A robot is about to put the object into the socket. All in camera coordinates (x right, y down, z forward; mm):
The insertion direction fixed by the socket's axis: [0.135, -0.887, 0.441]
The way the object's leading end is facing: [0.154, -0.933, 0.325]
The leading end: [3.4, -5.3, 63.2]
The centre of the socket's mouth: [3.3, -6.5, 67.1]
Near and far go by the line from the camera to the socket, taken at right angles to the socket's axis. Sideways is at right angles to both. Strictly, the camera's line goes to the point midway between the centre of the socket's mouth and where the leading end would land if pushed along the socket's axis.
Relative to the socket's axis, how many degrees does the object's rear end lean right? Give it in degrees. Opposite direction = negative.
-1.0
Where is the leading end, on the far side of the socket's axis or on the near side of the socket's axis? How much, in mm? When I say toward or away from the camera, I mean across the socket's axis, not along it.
3 mm to the near side
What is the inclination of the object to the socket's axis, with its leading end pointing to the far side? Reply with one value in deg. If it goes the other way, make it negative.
-7.2
